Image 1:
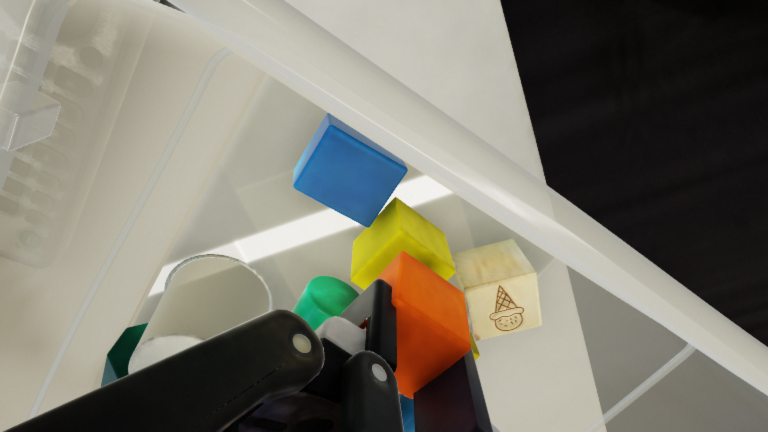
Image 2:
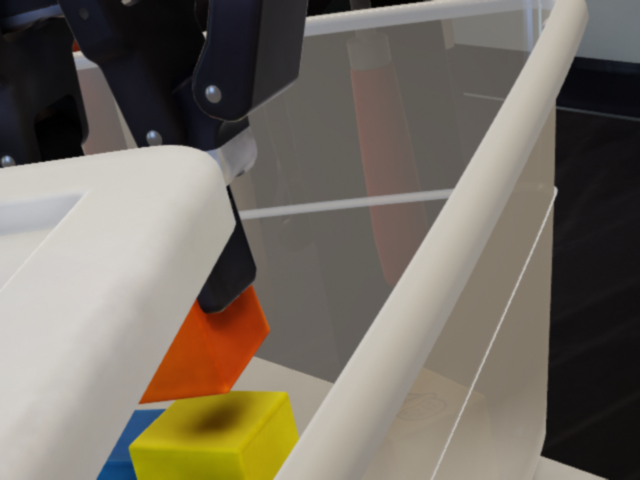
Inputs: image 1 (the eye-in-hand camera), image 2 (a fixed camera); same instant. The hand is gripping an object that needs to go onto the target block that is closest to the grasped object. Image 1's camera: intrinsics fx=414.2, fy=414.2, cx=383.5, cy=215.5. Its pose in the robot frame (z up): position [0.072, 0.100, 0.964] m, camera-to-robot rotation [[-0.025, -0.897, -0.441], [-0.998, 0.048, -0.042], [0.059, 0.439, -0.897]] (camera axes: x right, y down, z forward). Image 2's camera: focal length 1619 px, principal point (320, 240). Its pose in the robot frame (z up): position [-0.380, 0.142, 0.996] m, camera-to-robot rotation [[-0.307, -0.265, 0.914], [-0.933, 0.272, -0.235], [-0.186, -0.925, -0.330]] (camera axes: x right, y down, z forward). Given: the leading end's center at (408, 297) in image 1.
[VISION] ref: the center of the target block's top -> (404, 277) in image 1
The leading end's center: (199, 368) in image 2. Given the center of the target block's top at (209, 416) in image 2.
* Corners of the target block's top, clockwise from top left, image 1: (400, 229), (458, 272), (407, 320), (349, 282)
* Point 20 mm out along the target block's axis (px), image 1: (409, 310)
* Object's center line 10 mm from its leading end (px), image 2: (185, 332)
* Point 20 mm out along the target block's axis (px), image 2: (192, 342)
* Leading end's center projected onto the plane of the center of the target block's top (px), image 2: (210, 416)
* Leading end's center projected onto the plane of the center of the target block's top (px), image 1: (404, 277)
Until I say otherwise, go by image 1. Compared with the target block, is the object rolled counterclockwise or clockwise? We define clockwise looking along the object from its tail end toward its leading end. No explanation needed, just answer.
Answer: Counterclockwise
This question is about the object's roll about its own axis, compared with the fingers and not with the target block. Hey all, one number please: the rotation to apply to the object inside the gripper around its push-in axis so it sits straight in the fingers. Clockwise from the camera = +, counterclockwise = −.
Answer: 5°
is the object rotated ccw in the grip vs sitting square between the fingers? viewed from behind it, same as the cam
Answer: yes
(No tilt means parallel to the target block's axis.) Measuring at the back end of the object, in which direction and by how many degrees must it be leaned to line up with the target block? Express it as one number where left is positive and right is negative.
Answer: -7°
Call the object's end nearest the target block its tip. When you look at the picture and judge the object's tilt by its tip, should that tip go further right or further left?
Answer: The tip should go further left.
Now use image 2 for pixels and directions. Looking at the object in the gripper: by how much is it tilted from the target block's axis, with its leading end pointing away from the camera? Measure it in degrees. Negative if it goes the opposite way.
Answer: 1
